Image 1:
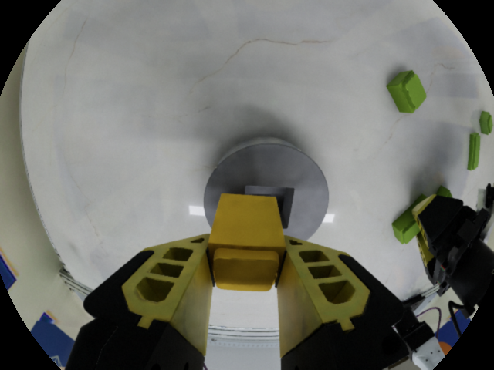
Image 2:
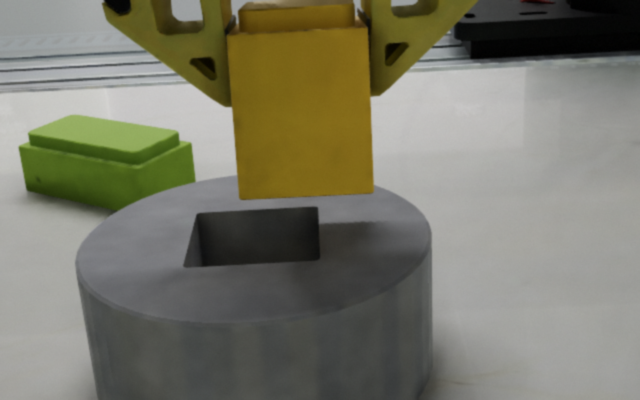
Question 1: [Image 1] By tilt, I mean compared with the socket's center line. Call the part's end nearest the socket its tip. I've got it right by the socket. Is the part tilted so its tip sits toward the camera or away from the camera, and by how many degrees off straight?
Tip toward the camera, 7°

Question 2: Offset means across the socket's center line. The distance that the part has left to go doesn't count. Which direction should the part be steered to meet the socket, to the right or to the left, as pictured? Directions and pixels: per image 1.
It should be steered to the right.

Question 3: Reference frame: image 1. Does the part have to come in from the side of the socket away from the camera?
No

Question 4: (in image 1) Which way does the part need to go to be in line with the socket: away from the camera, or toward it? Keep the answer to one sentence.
It needs to go away from the camera.
